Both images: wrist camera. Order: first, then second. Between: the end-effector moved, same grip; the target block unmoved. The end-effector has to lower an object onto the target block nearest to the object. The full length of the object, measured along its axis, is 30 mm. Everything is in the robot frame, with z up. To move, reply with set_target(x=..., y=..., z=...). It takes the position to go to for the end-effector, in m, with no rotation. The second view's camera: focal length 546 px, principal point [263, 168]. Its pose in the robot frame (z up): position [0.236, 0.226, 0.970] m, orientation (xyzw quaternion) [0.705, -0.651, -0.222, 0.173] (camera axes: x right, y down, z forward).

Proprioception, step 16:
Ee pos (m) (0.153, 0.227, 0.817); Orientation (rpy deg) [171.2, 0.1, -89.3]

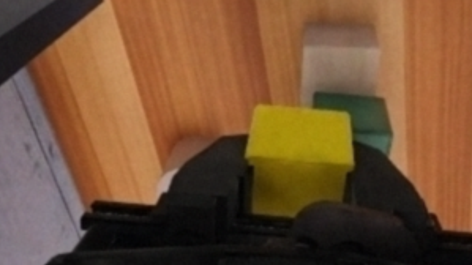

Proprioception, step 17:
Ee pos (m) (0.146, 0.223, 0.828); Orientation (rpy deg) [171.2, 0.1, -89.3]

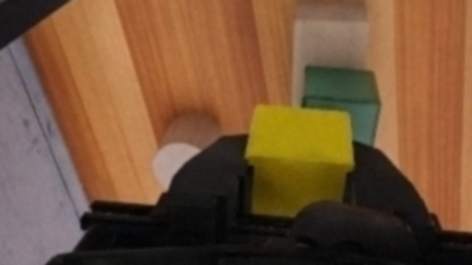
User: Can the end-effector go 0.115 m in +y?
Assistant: set_target(x=0.146, y=0.338, z=0.828)
